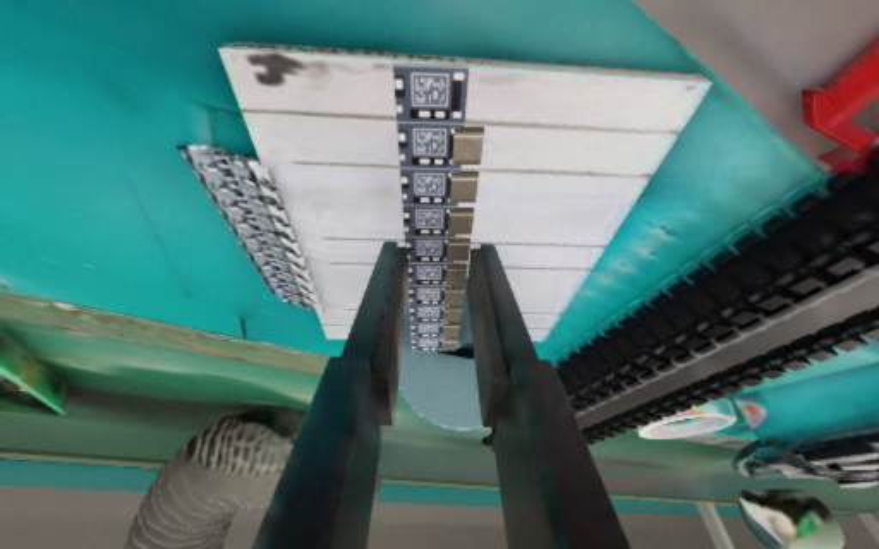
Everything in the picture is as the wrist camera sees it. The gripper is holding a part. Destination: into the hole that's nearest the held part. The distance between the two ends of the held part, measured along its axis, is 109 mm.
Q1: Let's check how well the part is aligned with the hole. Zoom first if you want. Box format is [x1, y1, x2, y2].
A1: [210, 140, 550, 480]
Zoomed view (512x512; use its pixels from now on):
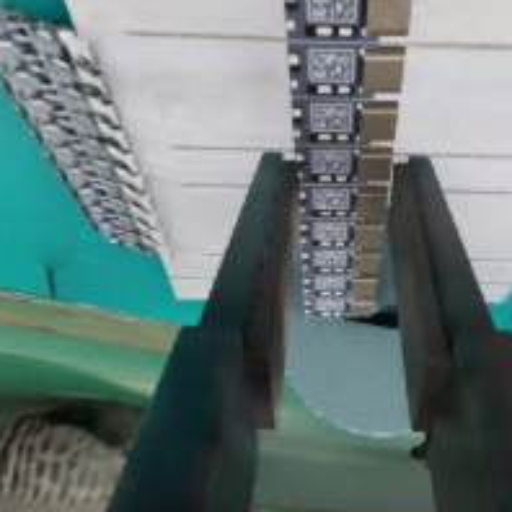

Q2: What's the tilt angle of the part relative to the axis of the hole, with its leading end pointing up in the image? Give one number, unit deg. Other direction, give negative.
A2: -27

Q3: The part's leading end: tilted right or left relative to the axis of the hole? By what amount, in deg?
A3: Right, 5°

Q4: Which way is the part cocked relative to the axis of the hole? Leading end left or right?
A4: Right
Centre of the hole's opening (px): (381, 316)

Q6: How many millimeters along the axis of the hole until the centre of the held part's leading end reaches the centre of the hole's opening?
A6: Hard to tell from nearly end-on: roughly 0 to 15 mm. A look from the side would settle it.
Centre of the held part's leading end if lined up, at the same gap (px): (382, 316)
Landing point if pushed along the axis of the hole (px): (338, 315)
